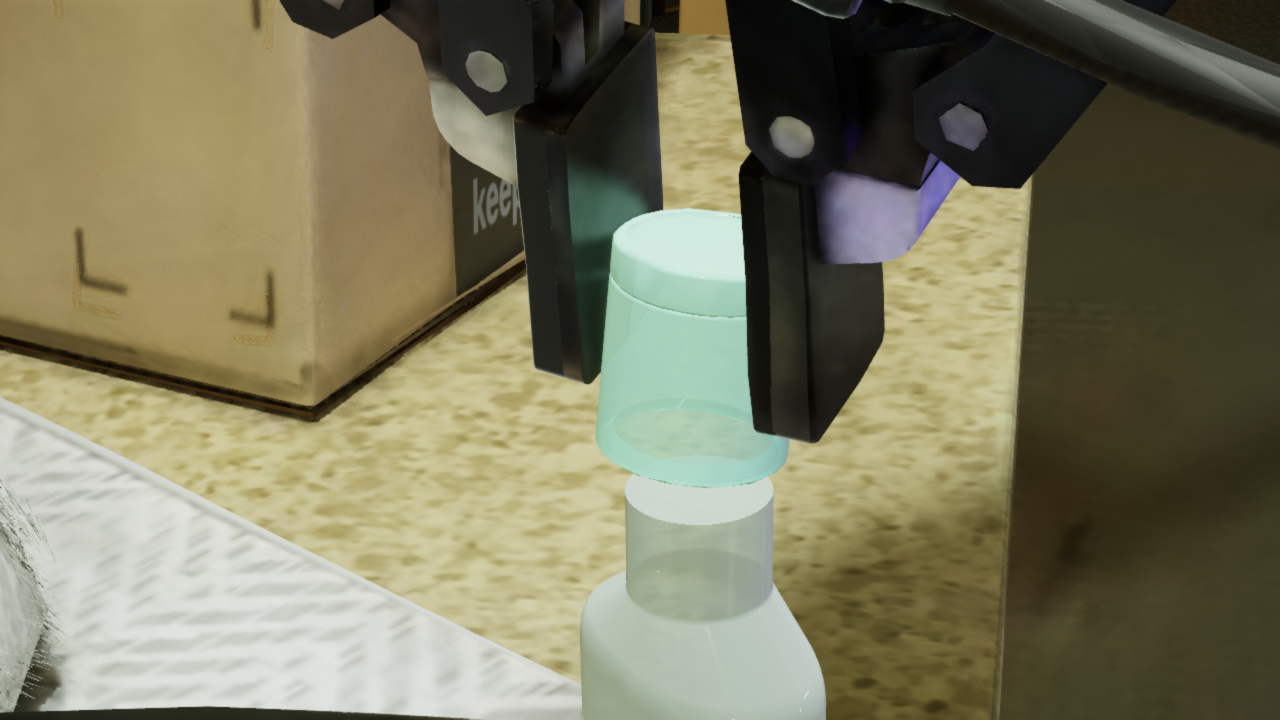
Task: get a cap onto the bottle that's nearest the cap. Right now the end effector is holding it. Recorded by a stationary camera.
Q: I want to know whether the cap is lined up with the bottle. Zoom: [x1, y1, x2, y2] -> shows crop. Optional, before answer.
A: [470, 90, 970, 590]
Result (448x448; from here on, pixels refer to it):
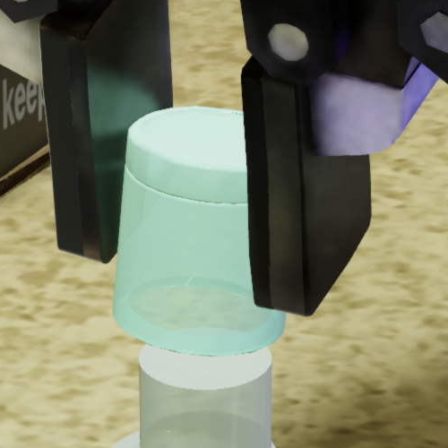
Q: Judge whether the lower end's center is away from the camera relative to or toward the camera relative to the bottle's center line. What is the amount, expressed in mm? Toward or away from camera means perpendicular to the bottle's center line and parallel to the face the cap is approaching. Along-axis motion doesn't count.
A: Toward, 2 mm
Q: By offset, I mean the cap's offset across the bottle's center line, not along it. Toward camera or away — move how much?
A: 2 mm away from the camera.
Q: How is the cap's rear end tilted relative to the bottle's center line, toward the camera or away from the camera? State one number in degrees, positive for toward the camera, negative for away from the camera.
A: -3
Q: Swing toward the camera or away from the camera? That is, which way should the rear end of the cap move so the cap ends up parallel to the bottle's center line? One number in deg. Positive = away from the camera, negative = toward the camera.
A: -3
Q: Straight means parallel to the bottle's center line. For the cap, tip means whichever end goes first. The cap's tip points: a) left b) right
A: a
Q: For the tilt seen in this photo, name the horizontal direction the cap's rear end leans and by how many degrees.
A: Right, 6°
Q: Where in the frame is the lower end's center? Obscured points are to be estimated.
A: (198, 319)
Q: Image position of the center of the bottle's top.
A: (205, 357)
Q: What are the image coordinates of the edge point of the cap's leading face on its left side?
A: (111, 312)
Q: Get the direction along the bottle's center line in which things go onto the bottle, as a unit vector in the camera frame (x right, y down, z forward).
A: [0.02, 0.91, 0.42]
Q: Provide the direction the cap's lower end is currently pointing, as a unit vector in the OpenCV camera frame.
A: [-0.08, 0.92, 0.38]
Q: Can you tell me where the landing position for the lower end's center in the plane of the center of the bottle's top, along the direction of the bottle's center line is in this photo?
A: (198, 363)
